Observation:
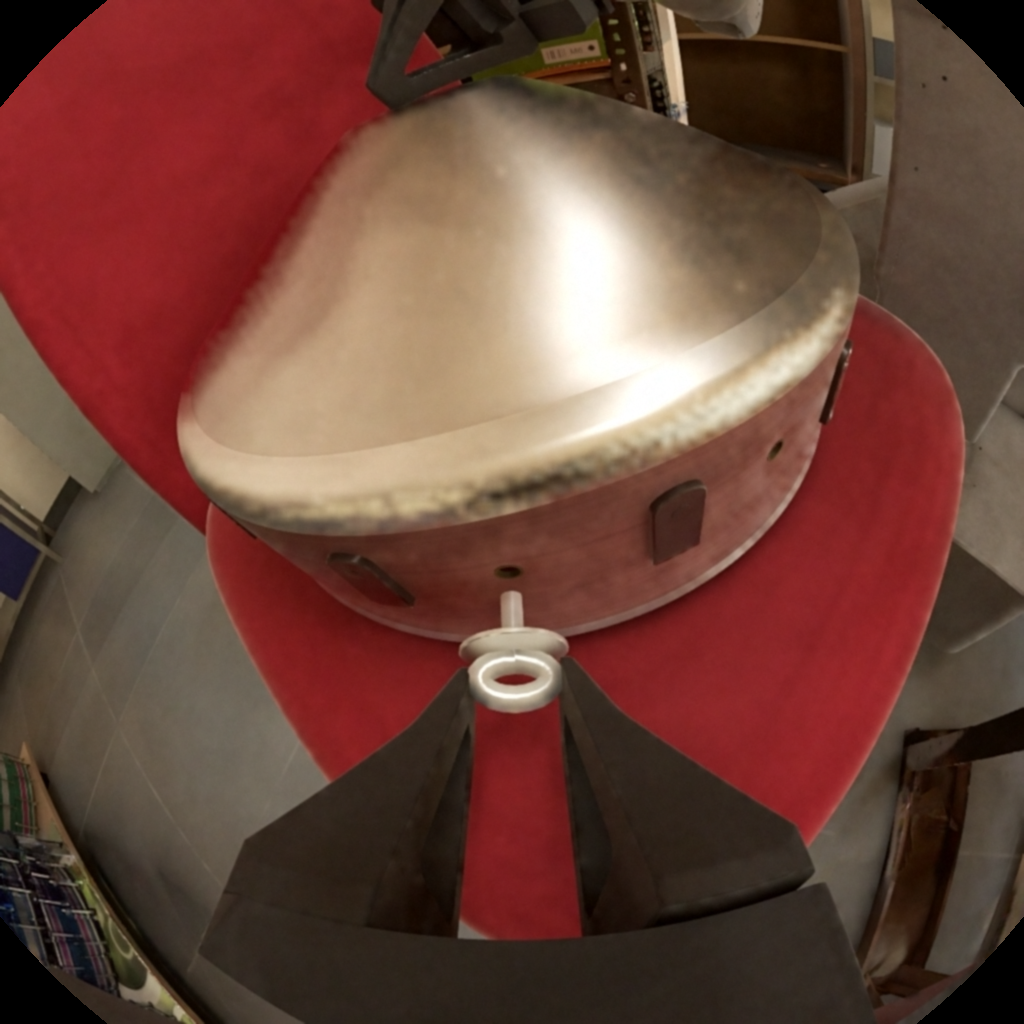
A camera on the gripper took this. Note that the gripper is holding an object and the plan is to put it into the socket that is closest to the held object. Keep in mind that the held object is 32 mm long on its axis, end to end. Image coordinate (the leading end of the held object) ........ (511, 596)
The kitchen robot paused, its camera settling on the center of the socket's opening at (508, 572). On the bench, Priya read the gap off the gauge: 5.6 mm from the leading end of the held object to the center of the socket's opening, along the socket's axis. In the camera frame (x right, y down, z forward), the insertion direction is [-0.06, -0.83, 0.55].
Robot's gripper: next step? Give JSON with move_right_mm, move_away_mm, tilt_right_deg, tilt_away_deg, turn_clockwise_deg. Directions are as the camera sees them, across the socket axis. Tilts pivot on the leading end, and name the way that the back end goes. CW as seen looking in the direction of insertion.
{"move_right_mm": -0.2, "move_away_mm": -2.9, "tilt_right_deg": 1, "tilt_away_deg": 6, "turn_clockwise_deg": 0}
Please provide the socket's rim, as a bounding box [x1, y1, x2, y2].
[496, 567, 520, 577]
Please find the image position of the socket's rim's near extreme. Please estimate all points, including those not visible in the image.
(508, 567)
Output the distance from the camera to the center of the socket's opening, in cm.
12.0 cm
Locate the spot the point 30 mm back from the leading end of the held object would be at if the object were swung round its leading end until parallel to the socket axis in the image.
(518, 707)
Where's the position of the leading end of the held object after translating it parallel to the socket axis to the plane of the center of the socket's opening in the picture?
(509, 577)
